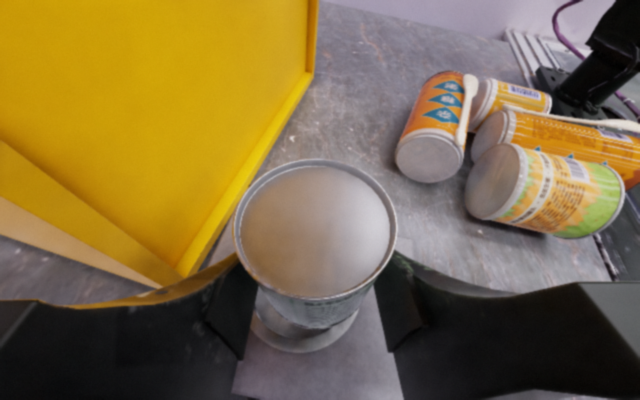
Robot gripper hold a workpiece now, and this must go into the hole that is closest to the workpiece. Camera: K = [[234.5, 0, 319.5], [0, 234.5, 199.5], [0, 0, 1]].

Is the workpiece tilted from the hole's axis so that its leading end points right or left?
right
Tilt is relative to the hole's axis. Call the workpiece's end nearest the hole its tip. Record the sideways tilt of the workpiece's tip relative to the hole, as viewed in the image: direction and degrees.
Right, 6°
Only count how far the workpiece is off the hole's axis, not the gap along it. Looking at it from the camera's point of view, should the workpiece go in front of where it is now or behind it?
front
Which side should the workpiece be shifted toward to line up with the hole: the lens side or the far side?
the lens side
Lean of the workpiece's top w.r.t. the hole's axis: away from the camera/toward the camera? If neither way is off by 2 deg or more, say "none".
none
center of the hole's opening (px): [302, 279]
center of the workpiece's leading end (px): [316, 270]
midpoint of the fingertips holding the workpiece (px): [316, 237]
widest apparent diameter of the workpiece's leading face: 105 px
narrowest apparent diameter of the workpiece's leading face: 103 px
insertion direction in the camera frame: [-0.10, 0.56, 0.82]
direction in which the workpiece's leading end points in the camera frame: [-0.01, 0.60, 0.80]
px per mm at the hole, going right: 1.4
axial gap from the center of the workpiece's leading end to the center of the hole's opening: 18.4 mm
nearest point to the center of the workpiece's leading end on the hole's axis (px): [303, 271]
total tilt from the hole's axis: 6 deg
